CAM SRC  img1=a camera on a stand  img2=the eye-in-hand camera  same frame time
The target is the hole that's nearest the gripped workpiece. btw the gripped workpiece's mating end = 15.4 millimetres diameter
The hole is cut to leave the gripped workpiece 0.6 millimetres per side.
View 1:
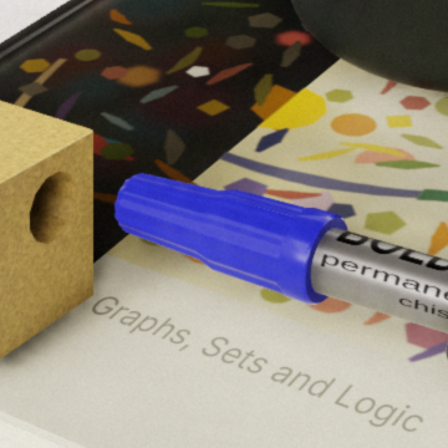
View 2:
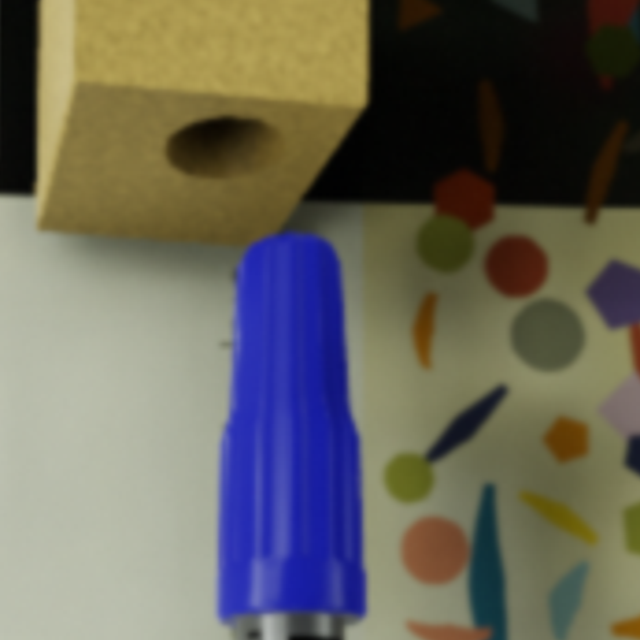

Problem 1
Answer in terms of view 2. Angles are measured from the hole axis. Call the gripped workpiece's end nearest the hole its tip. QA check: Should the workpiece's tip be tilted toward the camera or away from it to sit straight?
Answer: The tip should be tilted 2° toward the camera.
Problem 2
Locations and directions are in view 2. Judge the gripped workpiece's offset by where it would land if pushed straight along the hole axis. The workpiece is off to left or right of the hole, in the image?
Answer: Right
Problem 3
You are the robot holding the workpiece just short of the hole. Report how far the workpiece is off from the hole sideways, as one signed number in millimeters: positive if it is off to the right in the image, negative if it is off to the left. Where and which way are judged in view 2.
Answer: +8.7 mm
